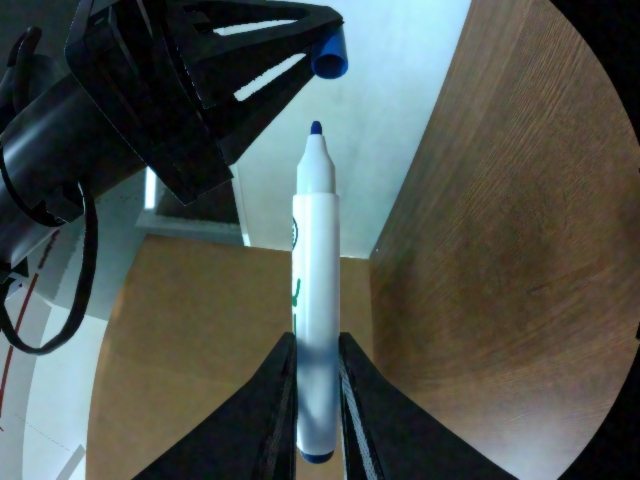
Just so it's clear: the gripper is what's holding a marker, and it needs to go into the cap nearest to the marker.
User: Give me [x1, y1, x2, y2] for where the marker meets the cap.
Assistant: [220, 0, 390, 170]
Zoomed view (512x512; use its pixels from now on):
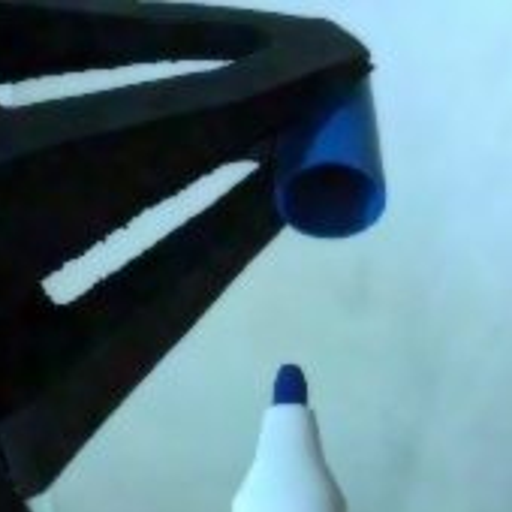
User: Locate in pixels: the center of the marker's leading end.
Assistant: [290, 363]
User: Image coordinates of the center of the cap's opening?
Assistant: [331, 200]
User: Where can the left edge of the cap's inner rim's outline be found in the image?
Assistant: [281, 200]
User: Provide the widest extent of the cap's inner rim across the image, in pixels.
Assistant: 98 px
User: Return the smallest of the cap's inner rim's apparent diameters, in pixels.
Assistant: 72 px
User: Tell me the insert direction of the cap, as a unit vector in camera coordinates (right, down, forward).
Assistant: [0.00, -0.96, 0.27]
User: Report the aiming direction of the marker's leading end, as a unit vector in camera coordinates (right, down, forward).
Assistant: [0.00, -1.00, 0.02]
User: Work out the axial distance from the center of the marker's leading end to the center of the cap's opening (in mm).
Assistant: 30.7 mm
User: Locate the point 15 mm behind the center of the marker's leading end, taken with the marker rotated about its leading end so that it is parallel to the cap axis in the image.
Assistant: [289, 468]
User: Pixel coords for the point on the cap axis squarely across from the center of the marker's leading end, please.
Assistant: [336, 361]
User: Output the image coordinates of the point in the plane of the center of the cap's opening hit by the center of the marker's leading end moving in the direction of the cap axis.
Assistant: [292, 202]
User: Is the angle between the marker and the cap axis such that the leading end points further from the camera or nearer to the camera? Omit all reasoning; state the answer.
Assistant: nearer
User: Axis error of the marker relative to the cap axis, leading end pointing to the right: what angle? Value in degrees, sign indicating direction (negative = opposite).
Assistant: 0
